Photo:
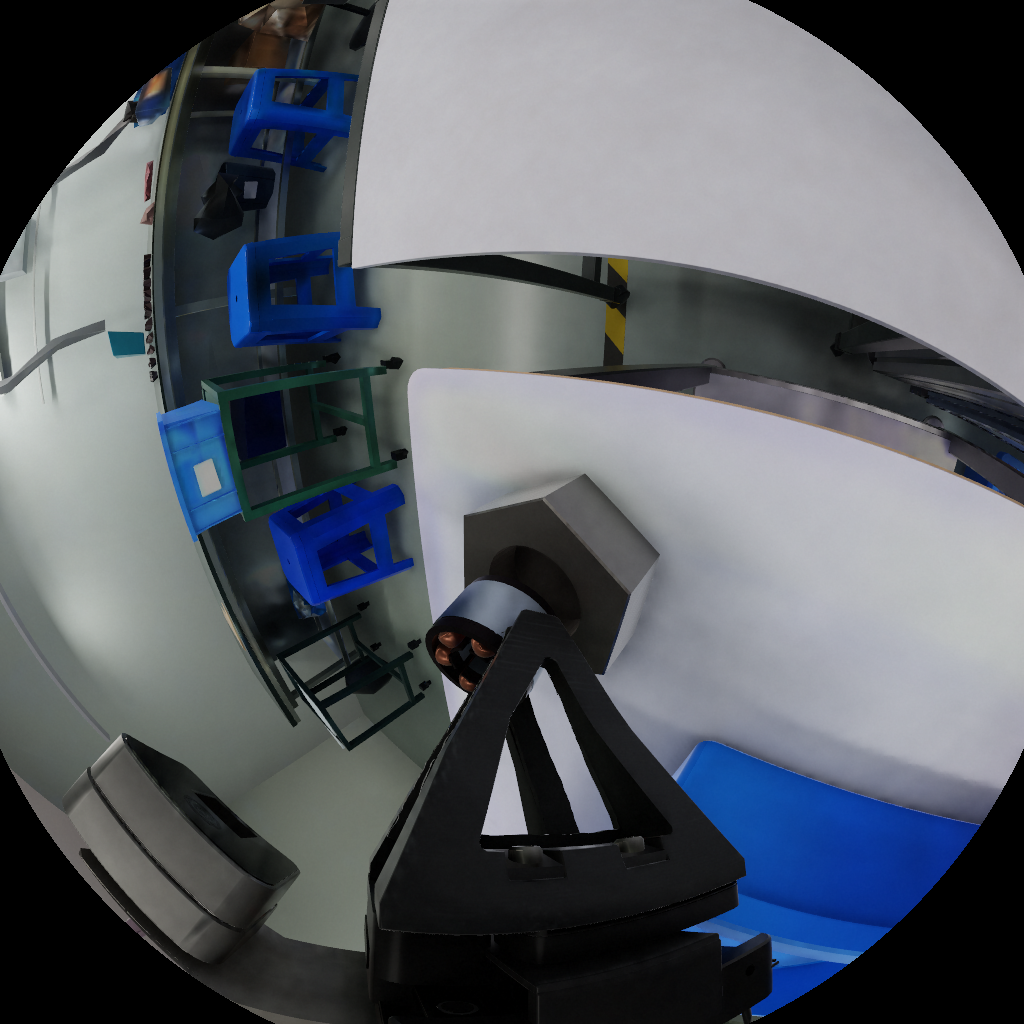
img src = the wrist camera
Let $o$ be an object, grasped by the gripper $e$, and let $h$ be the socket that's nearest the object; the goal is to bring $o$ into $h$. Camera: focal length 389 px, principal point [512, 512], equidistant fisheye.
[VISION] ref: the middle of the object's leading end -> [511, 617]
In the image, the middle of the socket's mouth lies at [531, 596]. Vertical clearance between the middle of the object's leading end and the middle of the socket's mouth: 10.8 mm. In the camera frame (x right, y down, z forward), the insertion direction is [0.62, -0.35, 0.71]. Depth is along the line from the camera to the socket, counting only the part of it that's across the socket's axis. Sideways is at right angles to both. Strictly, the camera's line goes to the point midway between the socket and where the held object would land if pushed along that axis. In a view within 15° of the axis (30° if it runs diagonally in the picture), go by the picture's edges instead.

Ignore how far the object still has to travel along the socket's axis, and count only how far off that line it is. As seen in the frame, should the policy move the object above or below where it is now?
Above
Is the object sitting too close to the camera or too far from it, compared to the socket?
Too far
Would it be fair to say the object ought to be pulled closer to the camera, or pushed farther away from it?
pulled
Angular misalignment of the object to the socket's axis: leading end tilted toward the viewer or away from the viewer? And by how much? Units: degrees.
Away, 2 deg
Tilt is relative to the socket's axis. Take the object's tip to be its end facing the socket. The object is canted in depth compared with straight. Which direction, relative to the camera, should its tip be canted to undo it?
Toward the camera
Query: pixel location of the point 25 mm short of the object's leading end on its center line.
[471, 671]
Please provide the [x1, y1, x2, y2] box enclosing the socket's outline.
[489, 545, 580, 642]
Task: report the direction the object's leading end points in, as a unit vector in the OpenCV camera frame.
[0.47, -0.47, 0.75]
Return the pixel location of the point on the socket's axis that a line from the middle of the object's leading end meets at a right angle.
[512, 612]
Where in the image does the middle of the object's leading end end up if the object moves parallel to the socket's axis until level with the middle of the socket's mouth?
[530, 601]
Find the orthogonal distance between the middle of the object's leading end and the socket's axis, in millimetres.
2 mm
